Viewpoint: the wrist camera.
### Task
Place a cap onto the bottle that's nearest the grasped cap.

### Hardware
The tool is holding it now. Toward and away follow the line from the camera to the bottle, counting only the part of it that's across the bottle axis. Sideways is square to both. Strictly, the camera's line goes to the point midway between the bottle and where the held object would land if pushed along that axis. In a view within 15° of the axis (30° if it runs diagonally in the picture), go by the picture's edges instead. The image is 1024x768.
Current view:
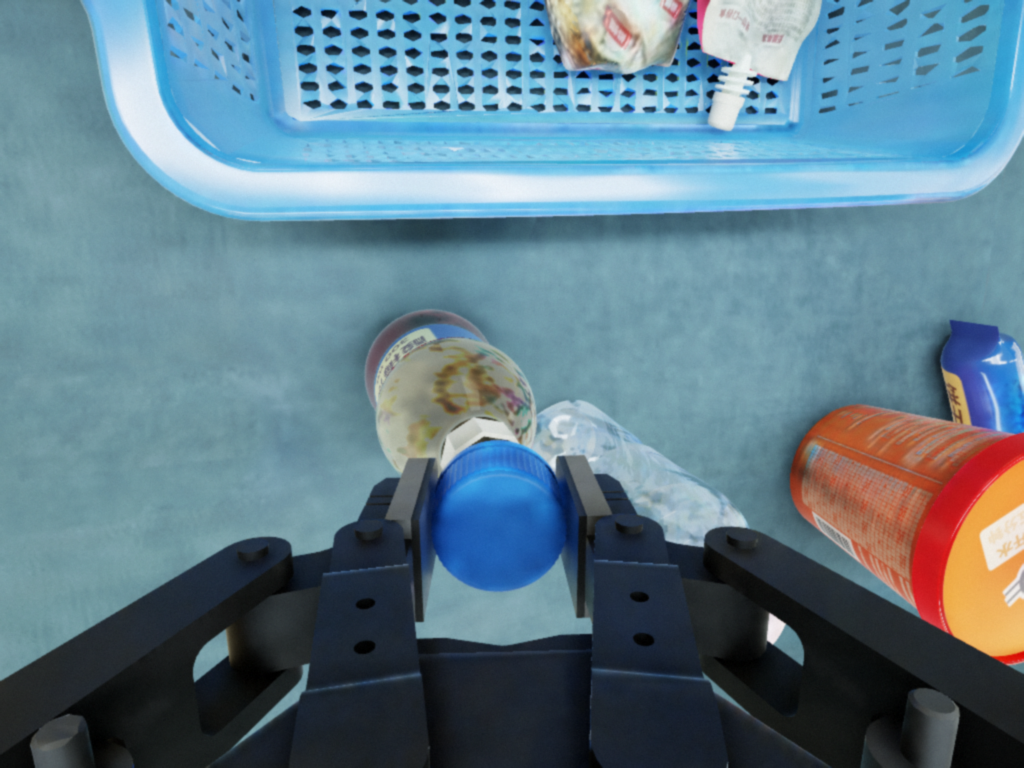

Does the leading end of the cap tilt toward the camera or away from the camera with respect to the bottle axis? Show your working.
Leading end at (497, 499)
10 mm back along its center line: (498, 517)
If it were straight, that would be at (507, 517)
The difference has a component of 3.7 px toward the camera
At about 3.91 px/mm, that's 3.7 / 3.91 = 0.9 mm
Its rear end leans asin(0.9 / 10) = 5° that way, so its leading end points away from the camera
Answer: Away
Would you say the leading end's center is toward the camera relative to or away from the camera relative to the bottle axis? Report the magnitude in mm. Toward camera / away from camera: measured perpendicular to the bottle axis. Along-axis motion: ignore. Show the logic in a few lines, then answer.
Leading end at (497, 499), bottle at (489, 471)
Gap along the axis ≈ 30.7 mm
Pushed straight on, it lands at (473, 457)
Its miss has a component of 20.8 px toward the camera
Scale that way ≈ 3.16 px/mm
Offset = 20.8 / 3.16 = 6.6 mm
Answer: 6.6 mm toward
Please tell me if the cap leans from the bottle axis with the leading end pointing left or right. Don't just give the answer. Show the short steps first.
Leading end at (497, 499)
10 mm back along its center line: (498, 517)
If it were straight, that would be at (507, 517)
The difference has a component of 7.9 px left
At about 4.41 px/mm, that's 7.9 / 4.41 = 1.8 mm
Its rear end leans asin(1.8 / 10) = 10° that way, so its leading end points right
Answer: Right
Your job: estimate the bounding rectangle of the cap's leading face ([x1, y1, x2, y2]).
[434, 439, 559, 556]
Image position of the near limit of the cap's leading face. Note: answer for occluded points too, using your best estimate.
(467, 446)
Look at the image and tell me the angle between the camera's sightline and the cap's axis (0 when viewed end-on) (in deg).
24
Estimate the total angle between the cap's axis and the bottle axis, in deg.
12
